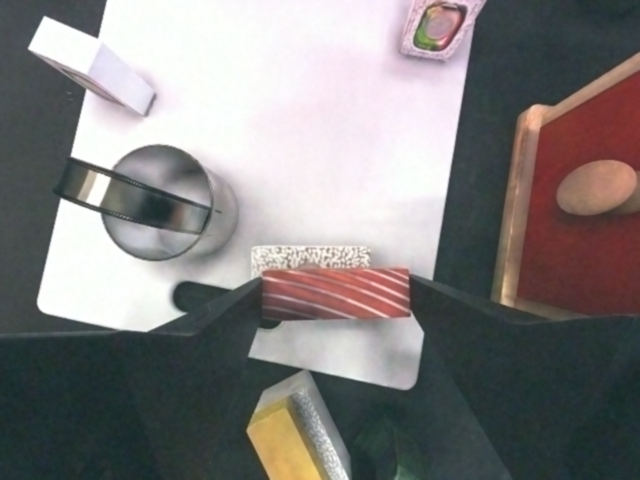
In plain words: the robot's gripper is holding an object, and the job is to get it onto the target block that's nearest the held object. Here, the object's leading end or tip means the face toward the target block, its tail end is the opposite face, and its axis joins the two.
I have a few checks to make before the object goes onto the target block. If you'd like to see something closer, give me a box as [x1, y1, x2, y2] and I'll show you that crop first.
[230, 170, 520, 460]
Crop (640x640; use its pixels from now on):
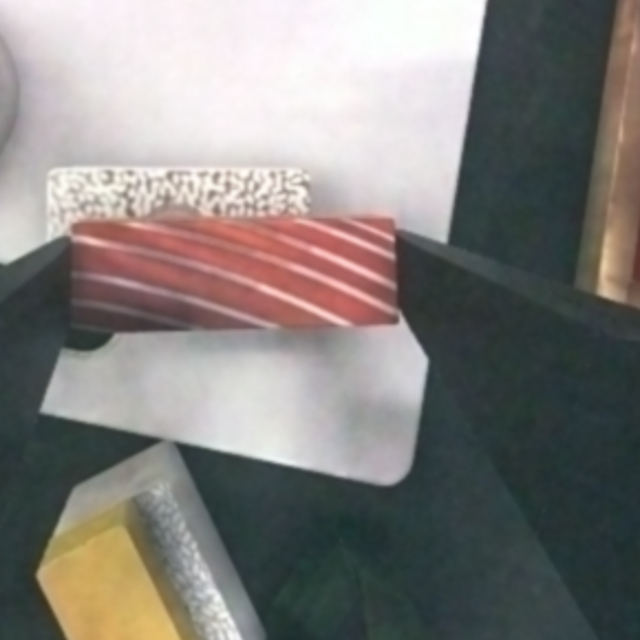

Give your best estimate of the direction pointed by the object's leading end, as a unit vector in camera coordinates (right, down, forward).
[-0.05, 0.05, 1.00]

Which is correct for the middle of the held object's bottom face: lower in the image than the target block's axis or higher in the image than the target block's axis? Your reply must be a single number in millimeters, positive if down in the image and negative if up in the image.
6

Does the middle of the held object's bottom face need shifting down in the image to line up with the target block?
No

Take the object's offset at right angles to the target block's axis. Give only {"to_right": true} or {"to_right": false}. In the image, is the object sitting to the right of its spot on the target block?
{"to_right": true}

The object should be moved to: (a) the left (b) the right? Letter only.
a

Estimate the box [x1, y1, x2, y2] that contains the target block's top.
[44, 167, 314, 311]

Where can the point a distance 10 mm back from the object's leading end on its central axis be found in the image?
[236, 273]

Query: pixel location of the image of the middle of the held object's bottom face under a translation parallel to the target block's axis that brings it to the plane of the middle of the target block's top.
[230, 260]

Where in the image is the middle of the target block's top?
[177, 238]

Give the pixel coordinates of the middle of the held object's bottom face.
[231, 264]

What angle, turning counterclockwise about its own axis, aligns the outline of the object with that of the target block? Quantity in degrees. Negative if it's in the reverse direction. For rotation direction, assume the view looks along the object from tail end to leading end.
-1

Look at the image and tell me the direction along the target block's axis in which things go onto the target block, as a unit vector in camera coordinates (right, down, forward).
[0.03, 0.04, 1.00]
